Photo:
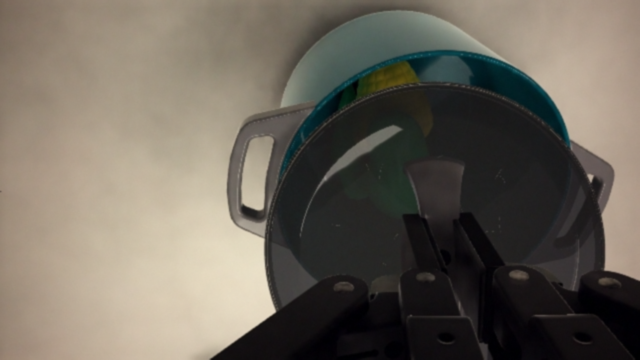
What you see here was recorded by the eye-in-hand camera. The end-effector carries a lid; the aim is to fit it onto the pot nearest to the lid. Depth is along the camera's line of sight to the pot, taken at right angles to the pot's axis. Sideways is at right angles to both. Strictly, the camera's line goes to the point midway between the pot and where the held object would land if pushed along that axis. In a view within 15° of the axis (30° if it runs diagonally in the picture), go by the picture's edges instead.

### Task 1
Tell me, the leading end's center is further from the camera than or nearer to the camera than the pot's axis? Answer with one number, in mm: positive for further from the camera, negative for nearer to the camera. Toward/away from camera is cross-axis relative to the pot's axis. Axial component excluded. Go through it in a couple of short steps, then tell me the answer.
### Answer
Leading end at [431, 249], pot at [425, 197]
Gap along the axis ≈ 27.4 mm
Pushed straight on, it lands at [412, 206]
Its miss has a component of 2.5 px further from the camera
Scale that way ≈ 2.16 px/mm
Offset = 2.5 / 2.16 = 1.2 mm
=> +1.2

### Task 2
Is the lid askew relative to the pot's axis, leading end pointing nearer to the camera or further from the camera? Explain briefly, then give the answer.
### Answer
Leading end at [431, 249]
10 mm back along its center line: [436, 253]
If it were straight, that would be at [439, 268]
The difference has a component of 11.8 px nearer to the camera
At about 2.4 px/mm, that's 11.8 / 2.4 = 4.9 mm
Its back end leans asin(4.9 / 10) = 29° that way, so its leading end points further from the camera
=> further
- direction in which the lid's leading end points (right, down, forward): [0.04, 0.00, 1.00]
